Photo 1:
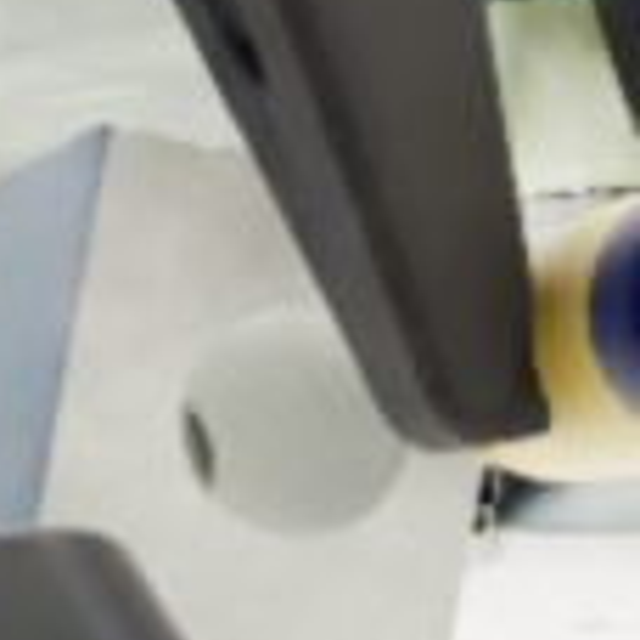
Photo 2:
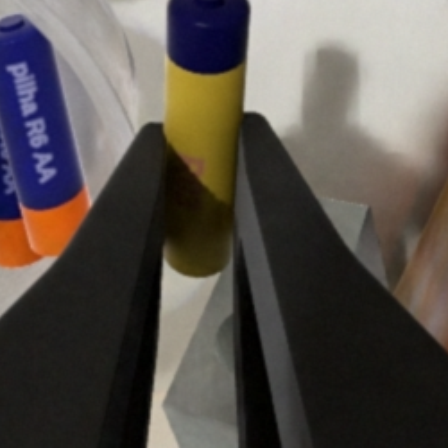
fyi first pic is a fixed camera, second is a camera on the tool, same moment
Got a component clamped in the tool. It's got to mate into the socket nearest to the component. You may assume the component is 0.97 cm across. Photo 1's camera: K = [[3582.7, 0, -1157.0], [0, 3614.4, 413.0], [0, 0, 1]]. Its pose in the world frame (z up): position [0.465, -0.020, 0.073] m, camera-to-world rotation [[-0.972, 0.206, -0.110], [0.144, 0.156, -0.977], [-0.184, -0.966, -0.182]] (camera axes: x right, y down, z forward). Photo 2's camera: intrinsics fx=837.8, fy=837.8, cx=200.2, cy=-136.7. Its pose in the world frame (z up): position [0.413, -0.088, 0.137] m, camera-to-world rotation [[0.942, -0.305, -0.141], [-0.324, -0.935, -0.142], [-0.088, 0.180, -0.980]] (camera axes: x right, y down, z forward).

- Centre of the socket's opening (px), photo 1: (296, 422)
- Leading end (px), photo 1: (558, 360)
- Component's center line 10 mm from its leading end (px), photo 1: (606, 348)
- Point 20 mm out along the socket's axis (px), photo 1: (485, 377)
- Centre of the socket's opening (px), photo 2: (250, 340)
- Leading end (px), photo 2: (197, 250)
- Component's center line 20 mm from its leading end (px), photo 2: (202, 137)
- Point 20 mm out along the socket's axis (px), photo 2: (219, 245)
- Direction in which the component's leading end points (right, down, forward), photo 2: [-0.03, 0.90, 0.43]
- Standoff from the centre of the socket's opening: 20 mm
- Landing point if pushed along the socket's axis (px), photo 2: (229, 343)
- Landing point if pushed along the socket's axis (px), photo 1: (361, 407)
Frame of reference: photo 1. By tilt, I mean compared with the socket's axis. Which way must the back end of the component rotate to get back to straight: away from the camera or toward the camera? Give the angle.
Away from the camera, 15.3°
